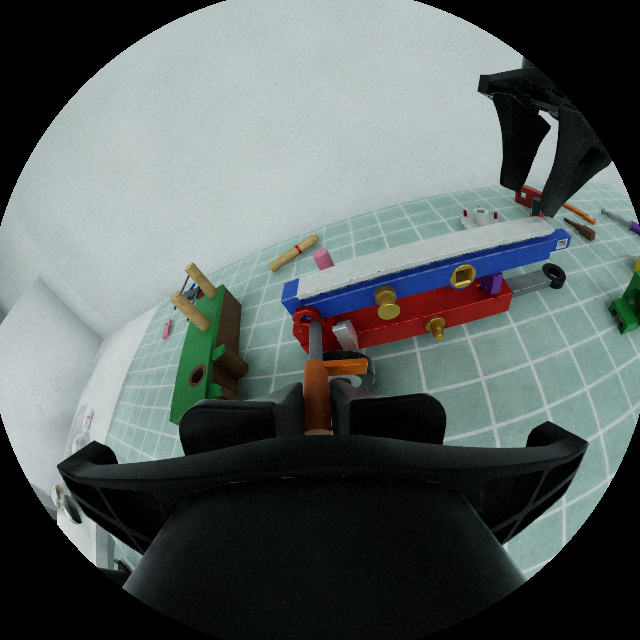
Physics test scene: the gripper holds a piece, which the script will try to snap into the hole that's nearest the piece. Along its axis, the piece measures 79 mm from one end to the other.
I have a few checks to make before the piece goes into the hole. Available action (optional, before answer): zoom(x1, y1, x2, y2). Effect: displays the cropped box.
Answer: zoom(280, 280, 380, 380)
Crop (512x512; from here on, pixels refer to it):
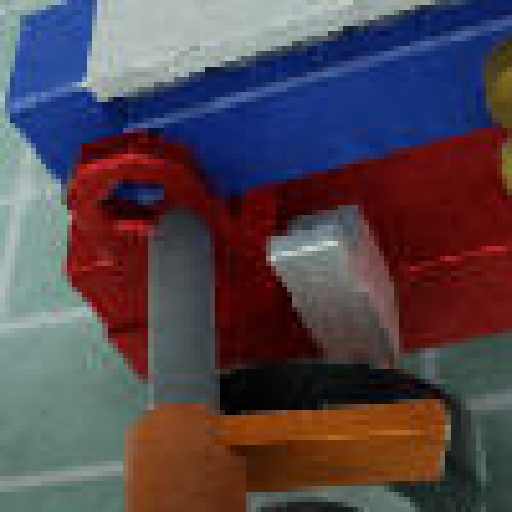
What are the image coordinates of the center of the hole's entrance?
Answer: [137, 207]
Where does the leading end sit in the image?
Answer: [179, 218]
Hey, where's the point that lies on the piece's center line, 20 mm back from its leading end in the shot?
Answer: [182, 326]
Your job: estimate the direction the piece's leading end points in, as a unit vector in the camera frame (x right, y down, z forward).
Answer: [-0.03, -0.66, 0.75]
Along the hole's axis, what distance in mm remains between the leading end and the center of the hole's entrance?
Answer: 1.5 mm
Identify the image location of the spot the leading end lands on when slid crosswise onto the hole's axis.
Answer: [136, 216]
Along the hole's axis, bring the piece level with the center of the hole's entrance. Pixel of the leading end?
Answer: [180, 209]
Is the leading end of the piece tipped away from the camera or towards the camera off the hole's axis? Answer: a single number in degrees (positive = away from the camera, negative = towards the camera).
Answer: 8
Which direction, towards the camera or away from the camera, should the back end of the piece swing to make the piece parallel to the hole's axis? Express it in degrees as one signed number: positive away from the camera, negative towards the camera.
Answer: 8
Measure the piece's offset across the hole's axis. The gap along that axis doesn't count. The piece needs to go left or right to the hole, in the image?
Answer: Left
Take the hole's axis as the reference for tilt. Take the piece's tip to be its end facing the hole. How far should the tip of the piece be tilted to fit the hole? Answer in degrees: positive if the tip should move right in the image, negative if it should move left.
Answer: +3°
